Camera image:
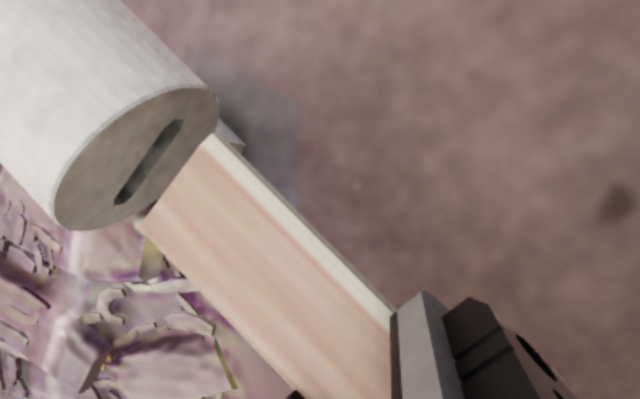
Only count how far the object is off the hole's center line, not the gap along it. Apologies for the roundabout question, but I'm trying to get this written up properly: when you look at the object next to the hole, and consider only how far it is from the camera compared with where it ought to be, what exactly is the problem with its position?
It's too close to the camera
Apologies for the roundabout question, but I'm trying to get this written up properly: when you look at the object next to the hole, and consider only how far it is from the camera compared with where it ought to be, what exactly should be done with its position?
Move it farther from the camera
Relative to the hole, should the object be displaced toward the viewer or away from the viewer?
Away from the viewer
